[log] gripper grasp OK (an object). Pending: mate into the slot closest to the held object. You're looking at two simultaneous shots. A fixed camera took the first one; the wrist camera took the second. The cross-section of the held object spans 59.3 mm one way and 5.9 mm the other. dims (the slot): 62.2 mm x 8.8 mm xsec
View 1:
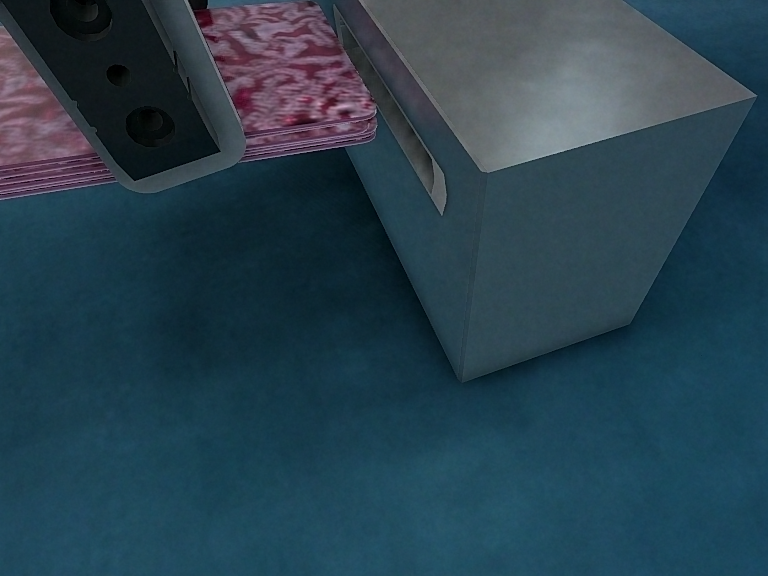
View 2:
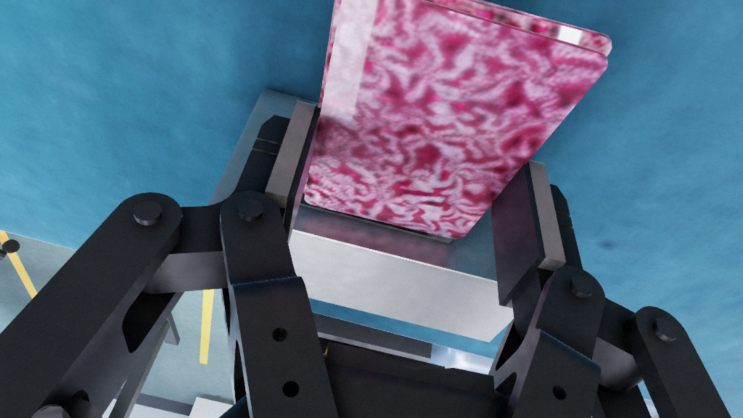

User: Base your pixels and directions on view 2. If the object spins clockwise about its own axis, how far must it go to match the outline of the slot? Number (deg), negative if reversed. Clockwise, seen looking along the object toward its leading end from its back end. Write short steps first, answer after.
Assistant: Across its leading end, its midline runs from (308, 197) to (459, 232)
Matched to the slot, that would run from (308, 194) to (458, 235)
So it's rolled about 2° counterclockwise
Answer: 2

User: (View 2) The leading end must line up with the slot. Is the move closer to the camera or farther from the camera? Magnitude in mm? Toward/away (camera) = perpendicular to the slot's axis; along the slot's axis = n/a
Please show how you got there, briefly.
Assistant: View 2: leading end at (384, 215), slot at (355, 207)
View 1: leading end at (344, 60), slot at (380, 95)
Let g be the gap along the axis, d the offset away from view 2's camera, and s the offset to the right in view 2
s ≈ 10.8 mm
In view 2 it looks 0.1 mm out along the axis: 0.61 g + 0.79 d - 0.04 s = 0.1
In view 1 it looks 6.2 mm out along the axis: 0.97 g + 0.15 d + 0.19 s = 6.2
Solving: g = 4.7 mm, d = -3.0 mm
Answer: 3.0 mm farther

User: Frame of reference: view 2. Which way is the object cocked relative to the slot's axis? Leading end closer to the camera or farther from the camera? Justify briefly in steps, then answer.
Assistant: Leading end at (384, 215)
50 mm back along its center line: (426, 126)
If it were straight, that would be at (424, 111)
The difference has a component of 12.9 px closer to the camera
At about 2.48 px/mm, that's 12.9 / 2.48 = 5.2 mm
Its back end leans asin(5.2 / 50) = 6° that way, so its leading end points farther from the camera
Answer: farther
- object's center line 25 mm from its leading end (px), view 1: (232, 73)
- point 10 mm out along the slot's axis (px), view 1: (337, 105)
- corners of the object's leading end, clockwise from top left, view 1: (316, 0), (382, 110), (381, 137), (317, 24)
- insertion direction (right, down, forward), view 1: [0.94, -0.29, 0.16]
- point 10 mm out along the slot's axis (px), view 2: (360, 190)
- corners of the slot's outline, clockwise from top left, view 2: (275, 176), (438, 219), (436, 238), (268, 194)
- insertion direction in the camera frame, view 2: [-0.20, 0.58, 0.79]
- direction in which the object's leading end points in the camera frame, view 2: [-0.20, 0.49, 0.85]
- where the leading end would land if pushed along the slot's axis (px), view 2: (381, 223)
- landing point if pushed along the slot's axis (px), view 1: (364, 55)
